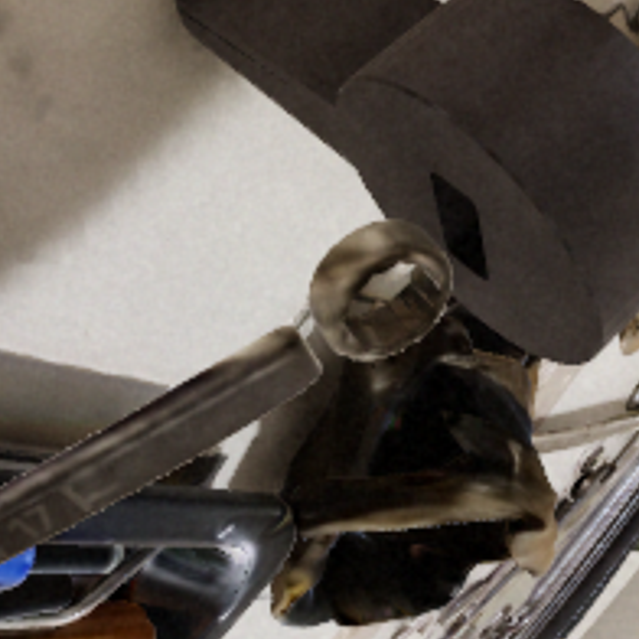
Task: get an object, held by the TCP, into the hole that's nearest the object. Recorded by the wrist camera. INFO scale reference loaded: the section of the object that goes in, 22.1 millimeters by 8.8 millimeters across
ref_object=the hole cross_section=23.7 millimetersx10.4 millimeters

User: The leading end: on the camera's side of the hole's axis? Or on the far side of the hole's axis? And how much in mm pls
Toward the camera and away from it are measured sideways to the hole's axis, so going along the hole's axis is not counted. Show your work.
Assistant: Leading end at (441, 252), hole at (460, 228)
Gap along the axis ≈ 6.7 mm
Pushed straight in, it lands at (472, 224)
Its miss has a component of 11.9 px towards the camera
Scale that way ≈ 2.16 px/mm
Offset = 11.9 / 2.16 = 5.5 mm
So: camera's side, 5.5 mm

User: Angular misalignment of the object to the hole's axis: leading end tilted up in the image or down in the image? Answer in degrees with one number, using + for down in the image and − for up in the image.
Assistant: 10

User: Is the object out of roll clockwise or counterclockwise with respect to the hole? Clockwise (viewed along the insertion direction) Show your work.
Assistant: Across its leading end, its midline runs from (428, 236) to (455, 268)
Matched to the hole, that would run from (427, 233) to (456, 271)
So it's rolled about 10° counterclockwise
So: counterclockwise

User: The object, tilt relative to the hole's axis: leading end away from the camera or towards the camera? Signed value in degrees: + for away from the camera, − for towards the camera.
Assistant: -8

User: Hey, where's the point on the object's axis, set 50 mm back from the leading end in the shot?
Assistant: (159, 425)

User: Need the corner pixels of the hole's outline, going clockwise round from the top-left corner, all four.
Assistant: (427, 166), (476, 203), (489, 285), (446, 250)

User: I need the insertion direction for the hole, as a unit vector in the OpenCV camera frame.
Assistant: [0.74, -0.64, 0.20]

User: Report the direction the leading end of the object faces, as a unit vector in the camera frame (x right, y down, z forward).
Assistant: [0.85, -0.52, 0.04]

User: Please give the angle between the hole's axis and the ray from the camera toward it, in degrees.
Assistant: 71°

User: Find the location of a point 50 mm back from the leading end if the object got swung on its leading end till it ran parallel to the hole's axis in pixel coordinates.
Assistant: (191, 474)

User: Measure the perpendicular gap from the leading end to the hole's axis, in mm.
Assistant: 5.6 mm

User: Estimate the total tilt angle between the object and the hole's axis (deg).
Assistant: 13°
